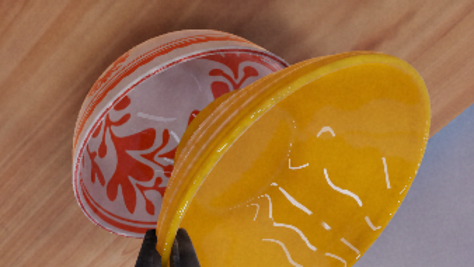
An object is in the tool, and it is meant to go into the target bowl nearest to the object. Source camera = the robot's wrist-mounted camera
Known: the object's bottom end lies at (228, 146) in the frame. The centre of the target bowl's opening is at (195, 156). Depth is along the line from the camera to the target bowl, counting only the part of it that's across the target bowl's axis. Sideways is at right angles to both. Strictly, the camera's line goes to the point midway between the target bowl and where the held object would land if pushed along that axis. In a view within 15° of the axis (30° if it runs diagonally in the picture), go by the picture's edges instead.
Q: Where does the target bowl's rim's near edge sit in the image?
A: (145, 80)
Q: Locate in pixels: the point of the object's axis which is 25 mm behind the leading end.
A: (264, 178)
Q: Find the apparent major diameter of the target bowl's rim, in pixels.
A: 243
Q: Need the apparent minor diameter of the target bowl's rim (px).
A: 155
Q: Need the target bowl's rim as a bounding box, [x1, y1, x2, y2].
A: [79, 53, 302, 236]
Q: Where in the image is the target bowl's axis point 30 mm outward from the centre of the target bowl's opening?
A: (223, 203)
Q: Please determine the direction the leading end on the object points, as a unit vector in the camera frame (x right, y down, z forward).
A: [-0.53, -0.57, 0.63]
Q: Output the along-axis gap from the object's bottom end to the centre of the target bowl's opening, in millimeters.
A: 14
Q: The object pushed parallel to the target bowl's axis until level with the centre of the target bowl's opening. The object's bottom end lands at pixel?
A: (214, 125)
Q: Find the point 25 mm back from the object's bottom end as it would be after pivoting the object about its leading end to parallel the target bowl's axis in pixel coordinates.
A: (254, 187)
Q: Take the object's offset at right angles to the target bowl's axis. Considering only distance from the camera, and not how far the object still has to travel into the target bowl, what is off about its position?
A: It is too close to the camera
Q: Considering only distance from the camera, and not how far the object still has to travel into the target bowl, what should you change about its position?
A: Move it farther from the camera
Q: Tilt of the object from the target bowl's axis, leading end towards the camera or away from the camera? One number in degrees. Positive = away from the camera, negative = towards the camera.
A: 2.1
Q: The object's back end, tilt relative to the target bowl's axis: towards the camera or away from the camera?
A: towards
